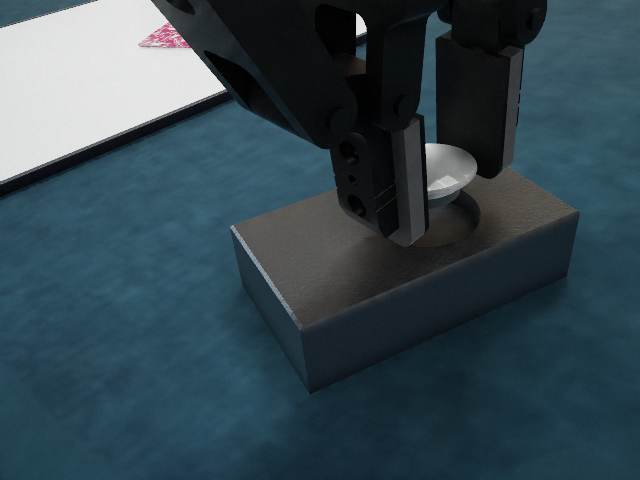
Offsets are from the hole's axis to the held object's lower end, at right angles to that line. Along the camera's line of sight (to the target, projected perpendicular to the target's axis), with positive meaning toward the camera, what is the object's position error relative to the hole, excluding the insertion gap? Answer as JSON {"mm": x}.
{"mm": 3}
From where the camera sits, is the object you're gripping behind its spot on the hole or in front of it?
In front
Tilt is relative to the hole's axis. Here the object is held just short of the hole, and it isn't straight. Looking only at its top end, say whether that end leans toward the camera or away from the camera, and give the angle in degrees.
Away from the camera, 3°
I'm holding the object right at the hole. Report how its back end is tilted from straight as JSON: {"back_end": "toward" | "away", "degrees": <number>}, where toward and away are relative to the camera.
{"back_end": "away", "degrees": 3}
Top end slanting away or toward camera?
away
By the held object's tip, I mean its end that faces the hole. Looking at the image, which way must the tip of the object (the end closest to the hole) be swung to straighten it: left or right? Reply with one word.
left
